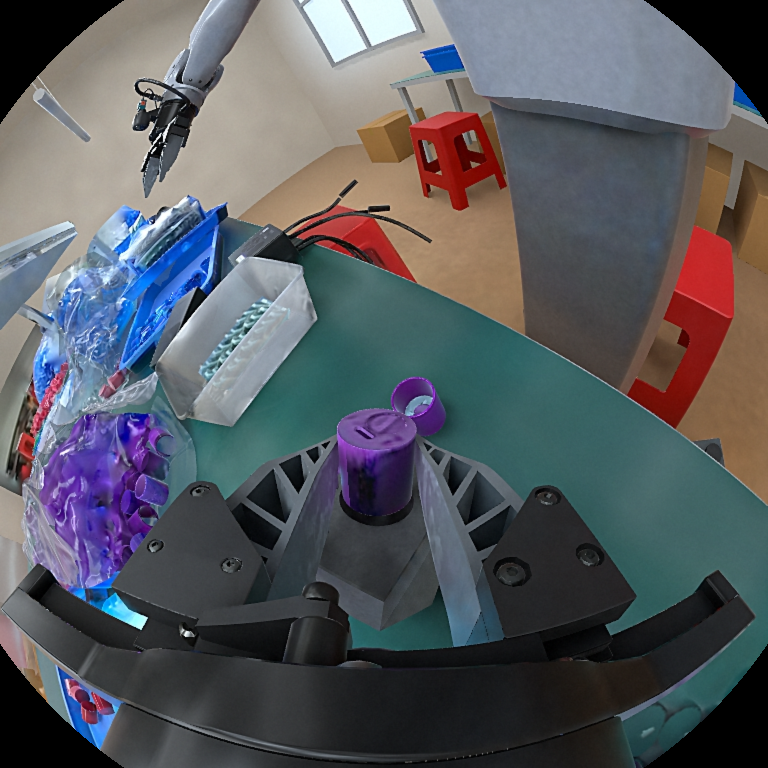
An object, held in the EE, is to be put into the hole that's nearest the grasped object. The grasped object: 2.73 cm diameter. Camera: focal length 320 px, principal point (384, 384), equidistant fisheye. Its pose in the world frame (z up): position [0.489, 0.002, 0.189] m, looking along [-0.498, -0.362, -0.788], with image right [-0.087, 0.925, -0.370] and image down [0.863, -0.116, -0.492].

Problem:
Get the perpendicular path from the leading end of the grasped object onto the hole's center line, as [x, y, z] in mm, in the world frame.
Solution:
[1.9, 0.6, 1.3]
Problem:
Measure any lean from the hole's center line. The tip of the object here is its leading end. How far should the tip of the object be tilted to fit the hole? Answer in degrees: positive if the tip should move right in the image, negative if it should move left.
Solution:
-3°
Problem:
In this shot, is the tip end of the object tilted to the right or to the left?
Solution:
It's tilted to the right.
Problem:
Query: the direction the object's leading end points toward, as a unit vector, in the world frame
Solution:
[0.59, -0.26, -0.77]
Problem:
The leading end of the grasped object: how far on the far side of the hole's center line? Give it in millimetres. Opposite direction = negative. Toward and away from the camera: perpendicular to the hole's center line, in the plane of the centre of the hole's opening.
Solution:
+2
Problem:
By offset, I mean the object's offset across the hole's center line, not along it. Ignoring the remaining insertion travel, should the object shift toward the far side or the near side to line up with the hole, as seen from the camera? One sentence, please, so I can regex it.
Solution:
It should shift toward the near side.
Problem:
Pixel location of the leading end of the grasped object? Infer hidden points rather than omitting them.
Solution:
(377, 491)
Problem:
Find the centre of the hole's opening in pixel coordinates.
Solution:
(376, 498)
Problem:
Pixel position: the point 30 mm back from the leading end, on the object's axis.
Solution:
(376, 427)
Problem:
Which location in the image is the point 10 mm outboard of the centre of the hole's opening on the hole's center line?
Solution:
(377, 479)
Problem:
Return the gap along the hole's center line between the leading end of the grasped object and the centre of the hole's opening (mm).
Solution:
2 mm
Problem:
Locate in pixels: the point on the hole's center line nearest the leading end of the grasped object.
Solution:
(376, 495)
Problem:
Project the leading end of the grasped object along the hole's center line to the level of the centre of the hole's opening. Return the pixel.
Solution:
(377, 494)
